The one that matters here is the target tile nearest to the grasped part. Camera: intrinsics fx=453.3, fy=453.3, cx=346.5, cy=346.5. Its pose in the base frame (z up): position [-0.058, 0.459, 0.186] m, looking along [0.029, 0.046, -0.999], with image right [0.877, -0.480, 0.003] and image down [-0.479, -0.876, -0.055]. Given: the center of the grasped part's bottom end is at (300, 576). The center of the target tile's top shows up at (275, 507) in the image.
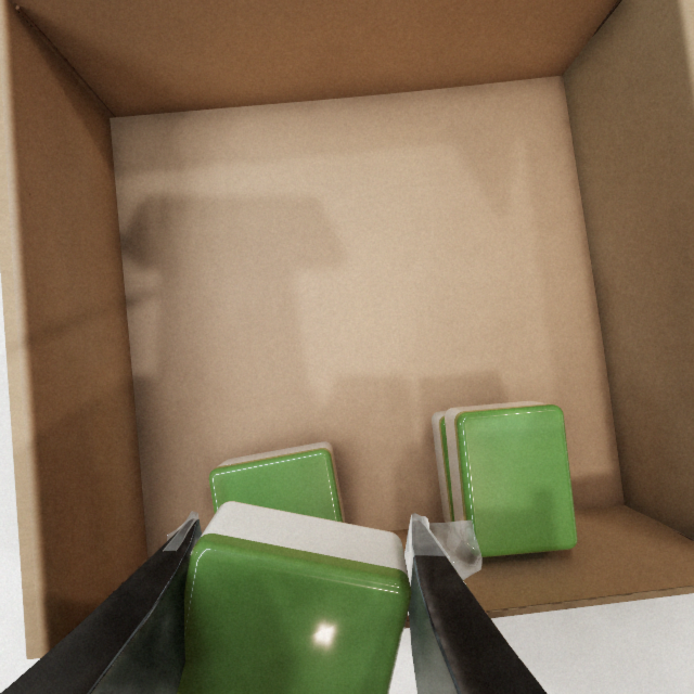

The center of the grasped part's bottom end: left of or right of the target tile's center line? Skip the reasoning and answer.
Right
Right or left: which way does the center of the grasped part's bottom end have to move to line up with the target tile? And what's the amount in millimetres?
13.4 mm left
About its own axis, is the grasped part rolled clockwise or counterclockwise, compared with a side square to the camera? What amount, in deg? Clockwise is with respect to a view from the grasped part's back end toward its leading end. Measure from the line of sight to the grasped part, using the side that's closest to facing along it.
0.4° clockwise
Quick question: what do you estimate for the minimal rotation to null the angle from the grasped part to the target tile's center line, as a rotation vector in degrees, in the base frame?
[-8, 5, 0]
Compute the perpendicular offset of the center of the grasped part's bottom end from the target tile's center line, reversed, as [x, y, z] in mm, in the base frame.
[-10.6, 8.6, 0.0]
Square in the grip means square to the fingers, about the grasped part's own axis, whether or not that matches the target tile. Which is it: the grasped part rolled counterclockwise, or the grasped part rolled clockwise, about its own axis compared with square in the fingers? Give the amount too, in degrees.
11.6° clockwise
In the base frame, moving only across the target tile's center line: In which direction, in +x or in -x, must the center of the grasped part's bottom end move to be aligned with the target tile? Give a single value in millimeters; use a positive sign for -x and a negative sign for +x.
10.6
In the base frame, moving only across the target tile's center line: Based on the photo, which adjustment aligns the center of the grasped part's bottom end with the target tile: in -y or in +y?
+y
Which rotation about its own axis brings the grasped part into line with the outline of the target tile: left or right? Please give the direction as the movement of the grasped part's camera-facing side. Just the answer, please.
Left
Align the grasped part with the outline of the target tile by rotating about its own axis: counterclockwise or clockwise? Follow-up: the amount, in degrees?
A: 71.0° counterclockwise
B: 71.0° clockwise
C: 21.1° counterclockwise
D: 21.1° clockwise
C
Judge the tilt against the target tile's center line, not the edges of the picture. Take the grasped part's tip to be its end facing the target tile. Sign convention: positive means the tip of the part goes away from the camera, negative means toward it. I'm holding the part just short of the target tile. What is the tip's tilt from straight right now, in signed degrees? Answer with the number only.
-9.0
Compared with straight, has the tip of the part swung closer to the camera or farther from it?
closer
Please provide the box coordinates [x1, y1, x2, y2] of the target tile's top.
[206, 449, 345, 565]
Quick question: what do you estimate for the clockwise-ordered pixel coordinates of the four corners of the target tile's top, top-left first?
(206, 471), (329, 449), (345, 543), (221, 565)
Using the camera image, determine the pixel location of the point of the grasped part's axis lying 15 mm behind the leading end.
(292, 620)
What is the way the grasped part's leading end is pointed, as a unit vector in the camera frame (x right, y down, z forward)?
[0.01, -0.11, 0.99]
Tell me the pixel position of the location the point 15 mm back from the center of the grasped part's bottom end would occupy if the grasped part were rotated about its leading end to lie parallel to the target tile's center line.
(293, 608)
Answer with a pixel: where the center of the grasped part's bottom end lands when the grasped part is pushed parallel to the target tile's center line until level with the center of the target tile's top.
(314, 514)
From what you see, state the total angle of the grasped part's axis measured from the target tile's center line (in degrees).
9.3
